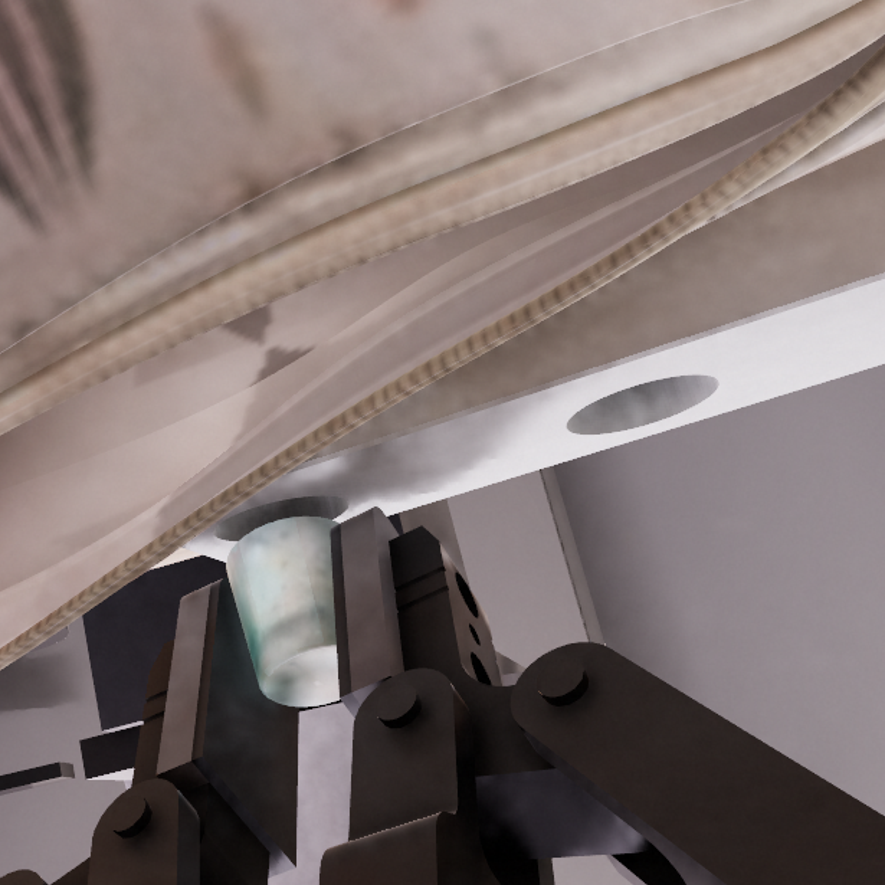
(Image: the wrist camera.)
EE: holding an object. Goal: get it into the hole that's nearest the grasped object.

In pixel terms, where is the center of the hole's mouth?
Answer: (281, 519)
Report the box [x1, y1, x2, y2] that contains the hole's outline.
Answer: [213, 495, 349, 541]
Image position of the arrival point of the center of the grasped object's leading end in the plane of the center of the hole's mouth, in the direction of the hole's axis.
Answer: (282, 519)
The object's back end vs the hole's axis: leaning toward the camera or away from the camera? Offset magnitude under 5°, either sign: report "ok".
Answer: toward
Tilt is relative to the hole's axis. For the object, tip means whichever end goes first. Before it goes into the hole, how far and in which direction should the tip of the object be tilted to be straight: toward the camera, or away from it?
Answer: 20° toward the camera
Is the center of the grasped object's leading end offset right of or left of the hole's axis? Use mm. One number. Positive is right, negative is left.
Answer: +0.1
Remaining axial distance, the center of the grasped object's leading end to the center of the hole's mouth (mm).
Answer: 5.5 mm
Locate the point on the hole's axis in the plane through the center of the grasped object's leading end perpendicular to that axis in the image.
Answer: (289, 556)
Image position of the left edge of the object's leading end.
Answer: (226, 570)
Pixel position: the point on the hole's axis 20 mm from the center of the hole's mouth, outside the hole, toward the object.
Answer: (311, 656)
